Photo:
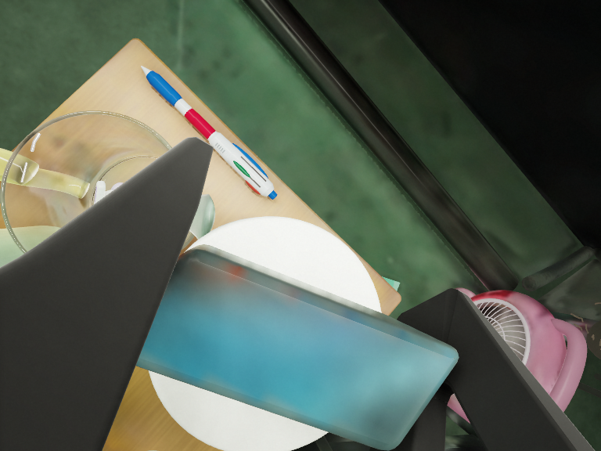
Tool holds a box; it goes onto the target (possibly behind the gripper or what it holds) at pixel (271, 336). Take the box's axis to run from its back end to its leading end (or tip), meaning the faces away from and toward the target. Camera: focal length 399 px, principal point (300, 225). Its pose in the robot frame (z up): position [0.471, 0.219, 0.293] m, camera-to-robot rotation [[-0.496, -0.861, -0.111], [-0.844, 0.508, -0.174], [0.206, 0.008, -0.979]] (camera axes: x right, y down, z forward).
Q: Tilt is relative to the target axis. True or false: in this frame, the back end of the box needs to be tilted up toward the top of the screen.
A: False

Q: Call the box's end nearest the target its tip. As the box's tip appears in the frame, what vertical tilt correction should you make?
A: Tip tilted up

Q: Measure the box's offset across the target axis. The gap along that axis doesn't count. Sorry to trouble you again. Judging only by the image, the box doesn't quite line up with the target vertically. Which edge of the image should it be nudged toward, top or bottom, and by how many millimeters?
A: Bottom, 16.0 mm

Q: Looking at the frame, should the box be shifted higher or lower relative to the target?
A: Lower

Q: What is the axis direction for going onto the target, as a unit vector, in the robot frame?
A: [0.00, 0.00, -1.00]

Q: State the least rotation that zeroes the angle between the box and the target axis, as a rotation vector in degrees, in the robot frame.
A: [-1, -2, 0]

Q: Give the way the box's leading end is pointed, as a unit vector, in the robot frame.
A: [-0.03, 0.01, -1.00]

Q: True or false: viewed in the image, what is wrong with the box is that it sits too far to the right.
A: False

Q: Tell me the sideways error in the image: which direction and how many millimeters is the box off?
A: Left, 5.8 mm
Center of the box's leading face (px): (269, 314)
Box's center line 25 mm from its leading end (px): (293, 351)
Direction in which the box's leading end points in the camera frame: [-0.20, 0.02, 0.98]
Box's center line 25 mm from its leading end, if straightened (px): (294, 356)
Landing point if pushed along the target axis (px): (251, 283)
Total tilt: 1.7°
